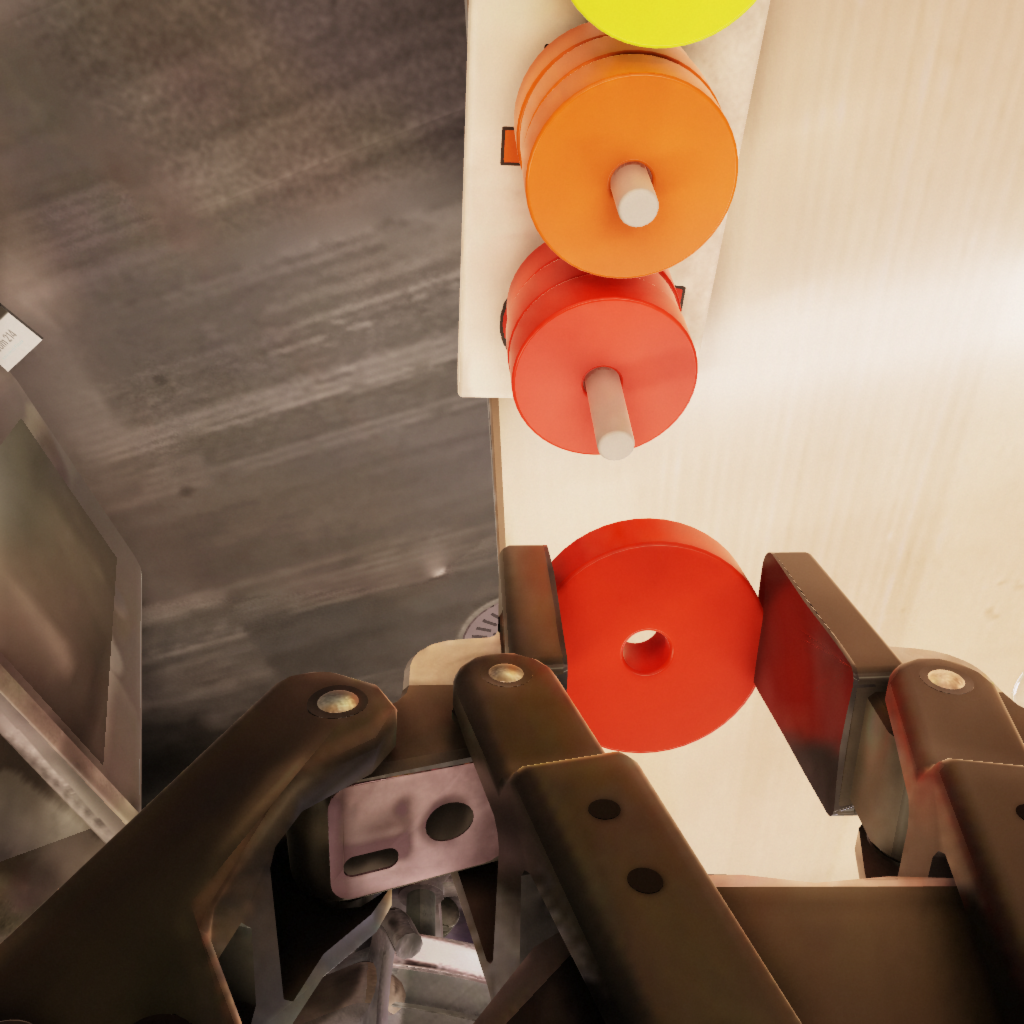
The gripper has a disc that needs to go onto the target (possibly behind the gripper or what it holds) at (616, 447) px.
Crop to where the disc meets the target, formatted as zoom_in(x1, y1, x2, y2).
zoom_in(410, 390, 830, 810)
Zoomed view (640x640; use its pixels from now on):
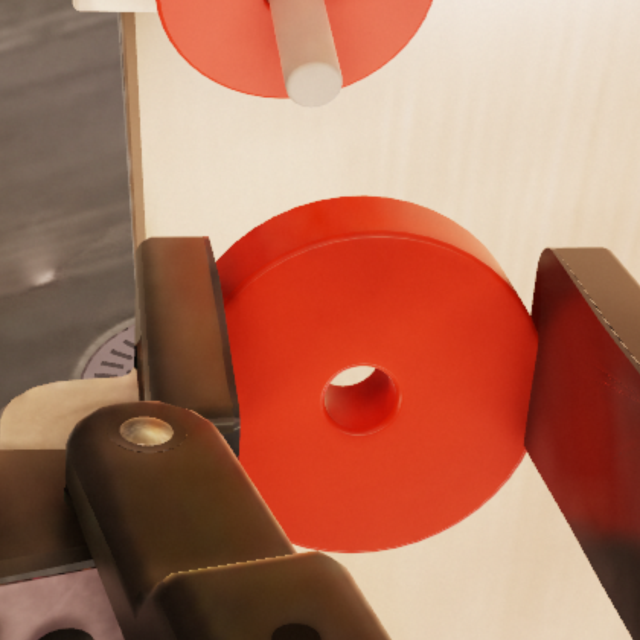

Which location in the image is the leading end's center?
[349, 354]

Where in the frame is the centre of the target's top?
[314, 87]

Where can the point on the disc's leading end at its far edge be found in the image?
[383, 496]

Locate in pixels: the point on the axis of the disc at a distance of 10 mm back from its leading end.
[365, 400]

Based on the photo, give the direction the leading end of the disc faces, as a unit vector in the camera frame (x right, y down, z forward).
[-0.05, -0.37, 0.93]

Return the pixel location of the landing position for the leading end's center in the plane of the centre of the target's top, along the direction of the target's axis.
[307, 147]

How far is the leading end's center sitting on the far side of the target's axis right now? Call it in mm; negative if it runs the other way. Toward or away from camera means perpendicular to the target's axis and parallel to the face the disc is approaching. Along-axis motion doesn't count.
9.0

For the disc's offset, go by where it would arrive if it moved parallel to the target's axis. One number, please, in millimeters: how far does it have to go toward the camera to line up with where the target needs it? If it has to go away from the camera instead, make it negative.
+9.0 mm

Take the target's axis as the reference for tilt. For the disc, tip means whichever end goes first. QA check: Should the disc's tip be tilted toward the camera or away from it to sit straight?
The tip should be tilted 18° toward the camera.

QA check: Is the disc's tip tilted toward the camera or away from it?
The tip is tilted 18° away from the camera.
